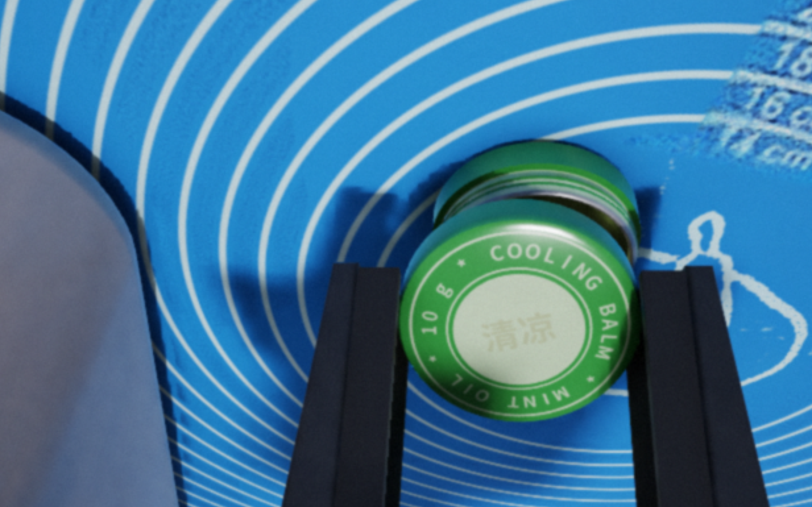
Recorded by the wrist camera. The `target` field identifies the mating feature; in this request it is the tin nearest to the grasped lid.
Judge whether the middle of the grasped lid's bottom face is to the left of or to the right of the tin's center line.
Left
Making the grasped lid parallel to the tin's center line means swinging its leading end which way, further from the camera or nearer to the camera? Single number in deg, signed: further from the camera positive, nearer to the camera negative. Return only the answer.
-20.0
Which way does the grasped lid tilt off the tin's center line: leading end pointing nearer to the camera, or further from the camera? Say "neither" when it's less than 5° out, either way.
Further
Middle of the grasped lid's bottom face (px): [517, 306]
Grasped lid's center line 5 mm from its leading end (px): [517, 320]
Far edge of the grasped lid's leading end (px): [521, 399]
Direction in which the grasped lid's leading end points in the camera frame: [0.08, -0.47, 0.88]
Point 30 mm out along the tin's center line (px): [540, 388]
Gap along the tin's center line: 10.9 mm
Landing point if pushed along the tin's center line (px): [516, 265]
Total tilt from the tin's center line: 20.0°
